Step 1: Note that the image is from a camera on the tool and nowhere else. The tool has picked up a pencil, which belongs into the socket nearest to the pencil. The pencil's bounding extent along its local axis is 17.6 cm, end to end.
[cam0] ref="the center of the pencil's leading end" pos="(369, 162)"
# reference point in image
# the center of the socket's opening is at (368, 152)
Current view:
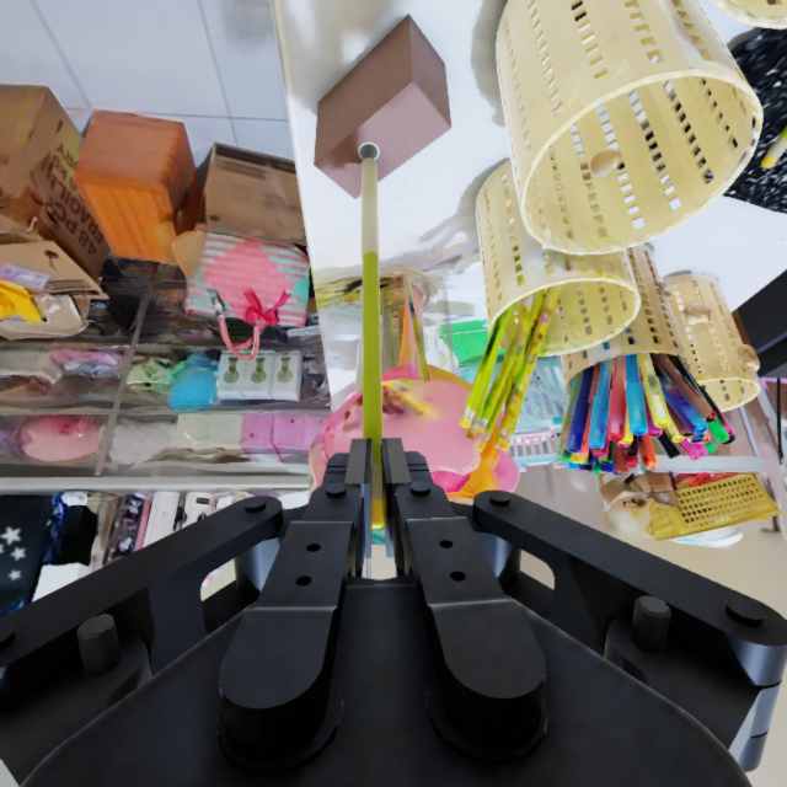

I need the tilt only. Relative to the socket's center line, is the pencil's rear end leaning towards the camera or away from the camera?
Towards
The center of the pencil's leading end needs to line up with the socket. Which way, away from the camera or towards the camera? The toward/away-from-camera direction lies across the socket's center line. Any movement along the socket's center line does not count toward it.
Towards
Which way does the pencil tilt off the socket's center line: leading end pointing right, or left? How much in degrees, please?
Left, 1°
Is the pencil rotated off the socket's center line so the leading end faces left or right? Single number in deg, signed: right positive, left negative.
-1
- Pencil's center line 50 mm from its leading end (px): (370, 236)
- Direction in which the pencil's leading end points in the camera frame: [-0.03, -0.88, 0.47]
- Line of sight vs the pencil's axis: 35°
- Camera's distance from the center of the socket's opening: 25.5 cm
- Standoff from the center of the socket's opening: 3.1 mm
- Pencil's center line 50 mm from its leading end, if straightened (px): (368, 241)
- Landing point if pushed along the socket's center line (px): (369, 158)
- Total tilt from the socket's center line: 4°
